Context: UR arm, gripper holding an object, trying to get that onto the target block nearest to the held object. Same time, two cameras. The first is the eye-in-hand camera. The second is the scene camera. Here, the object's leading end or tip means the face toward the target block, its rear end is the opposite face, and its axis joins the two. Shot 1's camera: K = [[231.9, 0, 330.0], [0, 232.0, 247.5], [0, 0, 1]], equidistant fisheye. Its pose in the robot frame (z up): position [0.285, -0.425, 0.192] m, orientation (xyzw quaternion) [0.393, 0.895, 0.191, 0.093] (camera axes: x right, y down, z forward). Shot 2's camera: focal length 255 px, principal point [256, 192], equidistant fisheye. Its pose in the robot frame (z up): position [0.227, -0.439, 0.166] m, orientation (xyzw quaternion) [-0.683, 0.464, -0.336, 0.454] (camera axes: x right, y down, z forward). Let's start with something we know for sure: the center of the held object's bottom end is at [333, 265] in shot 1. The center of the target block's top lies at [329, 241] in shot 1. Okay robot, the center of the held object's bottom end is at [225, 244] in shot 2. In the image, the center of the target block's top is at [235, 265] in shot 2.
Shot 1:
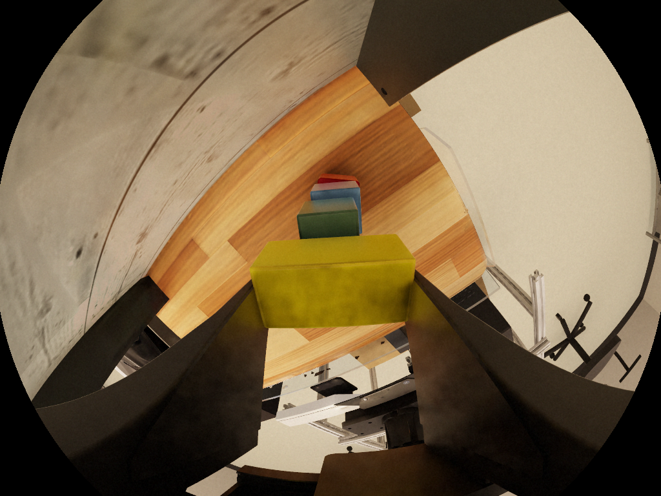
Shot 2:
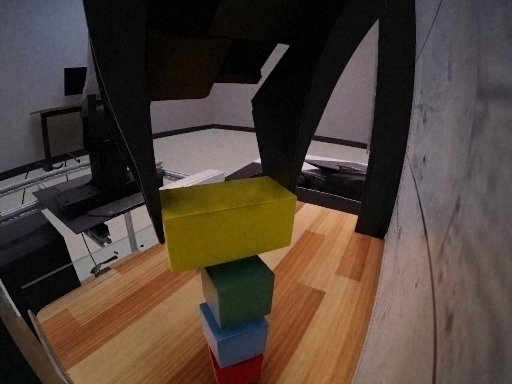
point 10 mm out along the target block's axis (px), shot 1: [329, 249]
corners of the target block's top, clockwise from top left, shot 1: [296, 215], [357, 209], [360, 264], [304, 269]
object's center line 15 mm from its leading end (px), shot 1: [333, 281]
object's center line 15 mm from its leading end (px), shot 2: [225, 218]
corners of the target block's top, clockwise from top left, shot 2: [198, 255], [248, 244], [275, 273], [218, 291]
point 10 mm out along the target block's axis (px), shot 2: [235, 248]
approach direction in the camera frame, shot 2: [-0.04, 0.93, 0.36]
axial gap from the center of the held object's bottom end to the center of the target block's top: 6.9 mm
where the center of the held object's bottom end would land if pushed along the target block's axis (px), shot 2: [226, 255]
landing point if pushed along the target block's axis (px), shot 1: [333, 258]

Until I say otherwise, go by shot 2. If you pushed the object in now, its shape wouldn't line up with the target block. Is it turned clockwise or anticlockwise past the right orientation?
It's turned clockwise past it.

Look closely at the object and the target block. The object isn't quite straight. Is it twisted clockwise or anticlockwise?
clockwise

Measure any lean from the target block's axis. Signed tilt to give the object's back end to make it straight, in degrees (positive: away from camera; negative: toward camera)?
+2°

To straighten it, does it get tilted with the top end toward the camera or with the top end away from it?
Top away

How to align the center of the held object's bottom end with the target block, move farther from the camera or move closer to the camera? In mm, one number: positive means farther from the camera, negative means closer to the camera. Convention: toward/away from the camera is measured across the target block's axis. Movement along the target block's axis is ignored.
-8.5

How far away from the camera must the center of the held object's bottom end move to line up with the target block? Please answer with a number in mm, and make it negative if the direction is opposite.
-8.5

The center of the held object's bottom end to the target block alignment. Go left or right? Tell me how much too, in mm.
4.6 mm right

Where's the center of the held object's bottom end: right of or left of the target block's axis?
left
